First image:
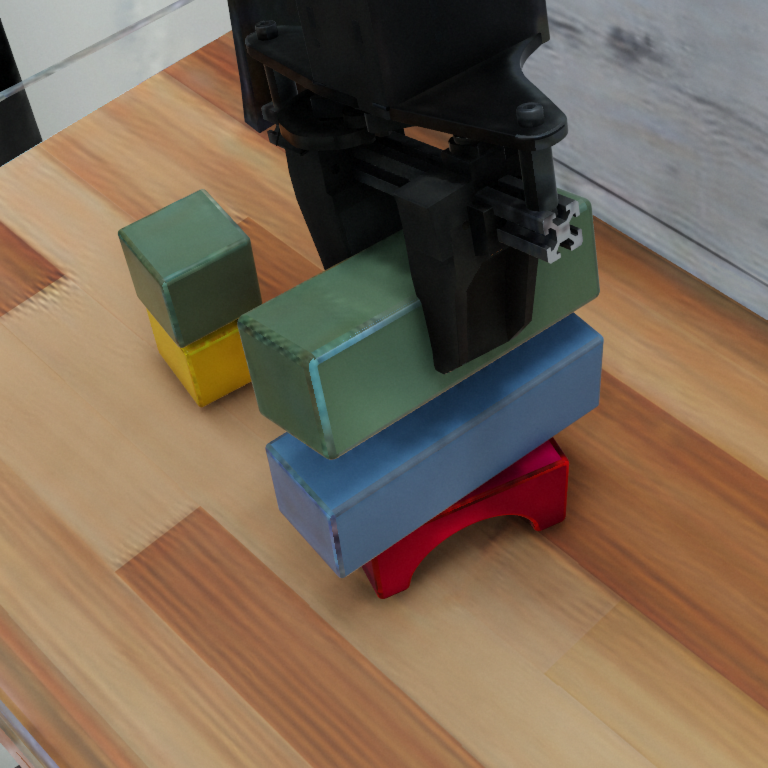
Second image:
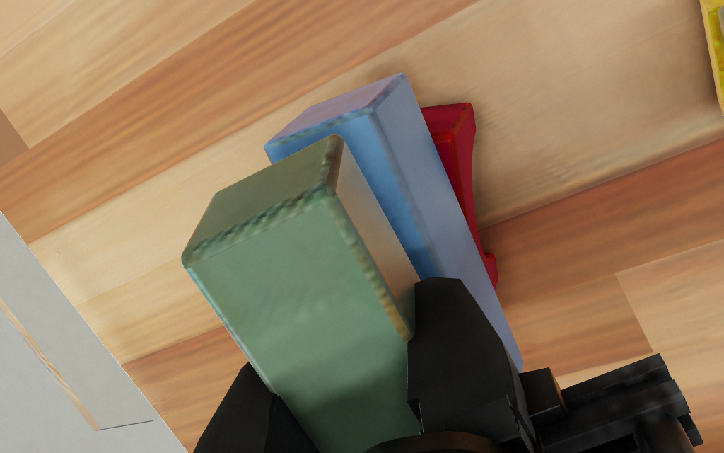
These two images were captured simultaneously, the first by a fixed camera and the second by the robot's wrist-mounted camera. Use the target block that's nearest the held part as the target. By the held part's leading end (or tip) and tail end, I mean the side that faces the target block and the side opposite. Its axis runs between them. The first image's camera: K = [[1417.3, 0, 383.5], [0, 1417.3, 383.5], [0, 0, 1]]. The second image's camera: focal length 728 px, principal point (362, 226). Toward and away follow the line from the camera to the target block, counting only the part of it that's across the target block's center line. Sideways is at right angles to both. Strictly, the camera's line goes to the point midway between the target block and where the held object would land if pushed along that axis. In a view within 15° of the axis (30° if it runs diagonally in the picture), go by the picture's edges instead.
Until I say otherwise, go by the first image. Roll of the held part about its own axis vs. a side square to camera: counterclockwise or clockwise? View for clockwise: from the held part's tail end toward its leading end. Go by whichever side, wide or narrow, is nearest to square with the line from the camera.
Counterclockwise
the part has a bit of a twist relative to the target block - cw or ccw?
ccw
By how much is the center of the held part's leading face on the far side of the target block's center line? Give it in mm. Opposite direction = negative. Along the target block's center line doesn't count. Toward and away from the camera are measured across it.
-0.4
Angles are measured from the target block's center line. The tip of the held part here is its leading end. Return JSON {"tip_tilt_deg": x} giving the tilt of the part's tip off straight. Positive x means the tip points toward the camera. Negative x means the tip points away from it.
{"tip_tilt_deg": 15}
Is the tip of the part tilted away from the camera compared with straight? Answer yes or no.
no
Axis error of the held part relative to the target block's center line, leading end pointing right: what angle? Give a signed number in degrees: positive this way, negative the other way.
5
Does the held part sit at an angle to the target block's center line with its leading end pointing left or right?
Right
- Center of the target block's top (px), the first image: (436, 389)
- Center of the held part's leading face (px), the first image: (435, 355)
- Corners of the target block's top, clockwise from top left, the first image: (261, 445), (528, 274), (604, 335), (331, 520)
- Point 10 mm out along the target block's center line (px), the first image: (434, 363)
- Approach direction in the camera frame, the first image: [0.07, 0.64, 0.76]
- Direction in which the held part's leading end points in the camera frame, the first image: [0.17, 0.81, 0.56]
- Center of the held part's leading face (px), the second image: (373, 326)
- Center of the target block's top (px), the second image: (391, 294)
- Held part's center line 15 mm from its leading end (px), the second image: (371, 366)
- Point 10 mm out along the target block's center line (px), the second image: (379, 317)
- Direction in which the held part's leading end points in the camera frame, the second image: [0.03, -0.43, 0.90]
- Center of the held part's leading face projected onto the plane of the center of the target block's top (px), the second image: (389, 294)
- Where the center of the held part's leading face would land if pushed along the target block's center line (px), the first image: (437, 390)
